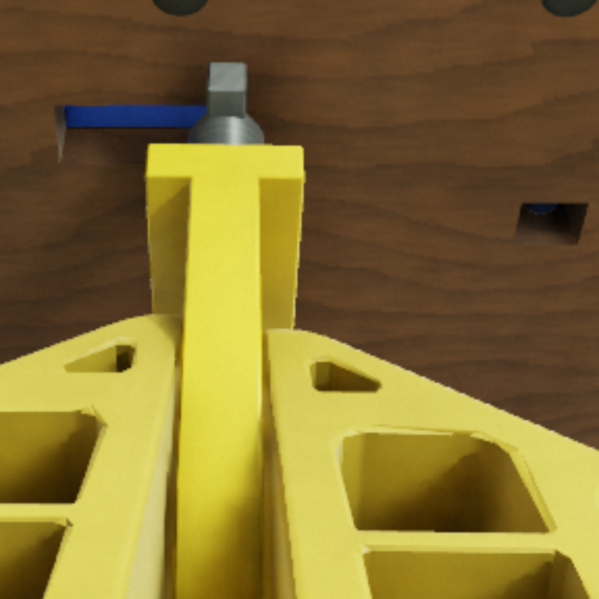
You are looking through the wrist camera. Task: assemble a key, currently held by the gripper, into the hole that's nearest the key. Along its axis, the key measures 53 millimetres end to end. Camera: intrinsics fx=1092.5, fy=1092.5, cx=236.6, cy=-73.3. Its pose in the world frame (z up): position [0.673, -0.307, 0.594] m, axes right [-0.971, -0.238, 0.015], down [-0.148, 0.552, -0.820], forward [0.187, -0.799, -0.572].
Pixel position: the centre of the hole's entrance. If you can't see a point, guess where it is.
x=137, y=135
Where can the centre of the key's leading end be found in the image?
x=226, y=115
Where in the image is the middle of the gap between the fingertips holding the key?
x=222, y=385
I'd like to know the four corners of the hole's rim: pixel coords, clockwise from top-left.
x=54, y=105, x=217, y=105, x=217, y=163, x=60, y=163
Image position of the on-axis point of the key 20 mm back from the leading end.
x=223, y=272
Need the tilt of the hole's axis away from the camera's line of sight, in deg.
44
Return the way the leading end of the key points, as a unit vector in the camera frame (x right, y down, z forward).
[0.00, -0.60, 0.80]
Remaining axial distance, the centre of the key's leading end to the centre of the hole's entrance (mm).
2.1 mm
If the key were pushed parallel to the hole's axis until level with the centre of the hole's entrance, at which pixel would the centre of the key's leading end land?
x=226, y=101
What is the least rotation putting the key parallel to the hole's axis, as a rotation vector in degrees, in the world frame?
[3, 1, 1]
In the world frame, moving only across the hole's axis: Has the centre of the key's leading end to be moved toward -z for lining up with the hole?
yes
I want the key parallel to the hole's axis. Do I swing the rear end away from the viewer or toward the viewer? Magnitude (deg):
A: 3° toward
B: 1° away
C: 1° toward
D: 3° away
A
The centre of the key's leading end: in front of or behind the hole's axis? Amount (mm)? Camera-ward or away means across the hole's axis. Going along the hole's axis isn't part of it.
5.5 mm in front
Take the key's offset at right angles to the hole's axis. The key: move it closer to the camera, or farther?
Farther
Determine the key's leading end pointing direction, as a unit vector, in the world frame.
[0.23, -0.97, 0.03]
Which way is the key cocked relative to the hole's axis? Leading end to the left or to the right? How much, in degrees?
1° right
